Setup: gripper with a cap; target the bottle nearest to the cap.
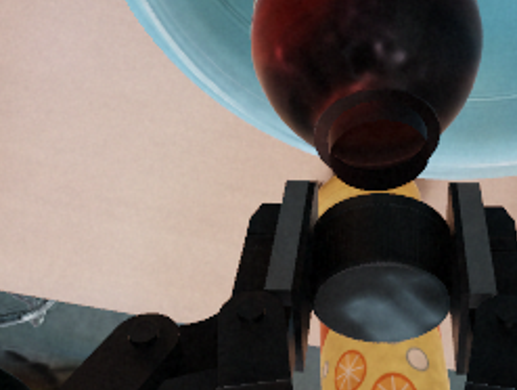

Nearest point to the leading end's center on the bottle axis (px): [389, 243]
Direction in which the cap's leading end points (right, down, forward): [0.02, -0.67, 0.75]

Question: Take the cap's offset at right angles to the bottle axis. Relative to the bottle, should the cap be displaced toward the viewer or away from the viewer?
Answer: Away from the viewer

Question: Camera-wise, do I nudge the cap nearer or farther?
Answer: farther
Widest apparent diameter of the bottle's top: 128 px
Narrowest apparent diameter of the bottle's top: 91 px
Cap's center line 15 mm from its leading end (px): [381, 295]
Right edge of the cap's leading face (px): [451, 236]
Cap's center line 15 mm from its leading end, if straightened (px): [387, 294]

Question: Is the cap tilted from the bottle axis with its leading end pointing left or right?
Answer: Right

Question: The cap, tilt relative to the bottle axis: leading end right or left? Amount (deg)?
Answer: Right, 5 degrees
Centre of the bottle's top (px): [377, 137]
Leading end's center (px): [381, 238]
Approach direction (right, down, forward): [-0.08, -0.66, 0.75]
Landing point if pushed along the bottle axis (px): [370, 133]
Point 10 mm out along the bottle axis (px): [380, 166]
